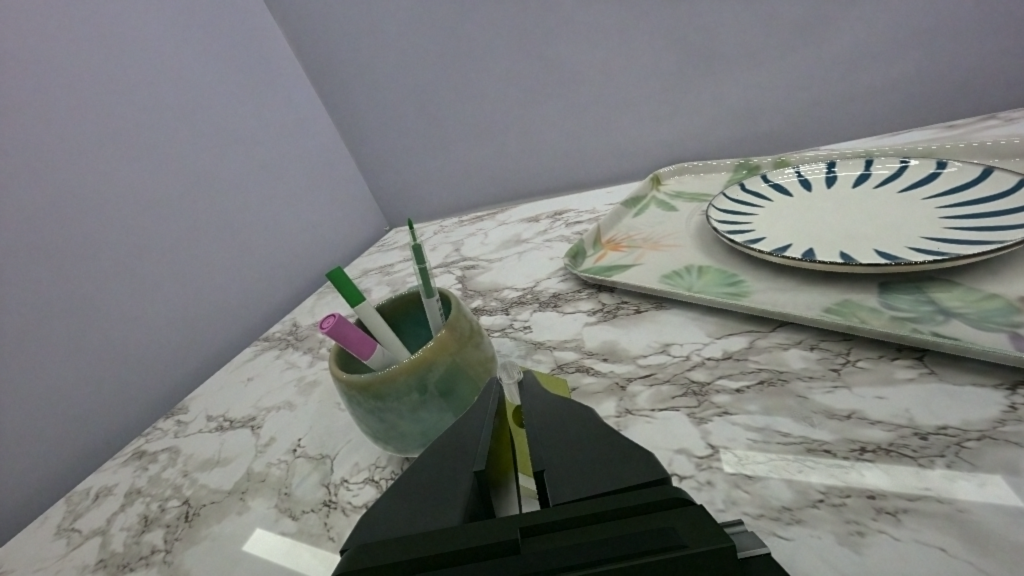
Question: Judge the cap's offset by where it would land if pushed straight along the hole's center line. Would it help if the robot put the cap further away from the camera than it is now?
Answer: No
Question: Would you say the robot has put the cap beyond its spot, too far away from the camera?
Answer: Yes
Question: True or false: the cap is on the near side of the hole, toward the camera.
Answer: False
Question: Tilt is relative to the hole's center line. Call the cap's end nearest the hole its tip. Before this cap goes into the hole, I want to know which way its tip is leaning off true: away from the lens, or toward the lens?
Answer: Away from the lens
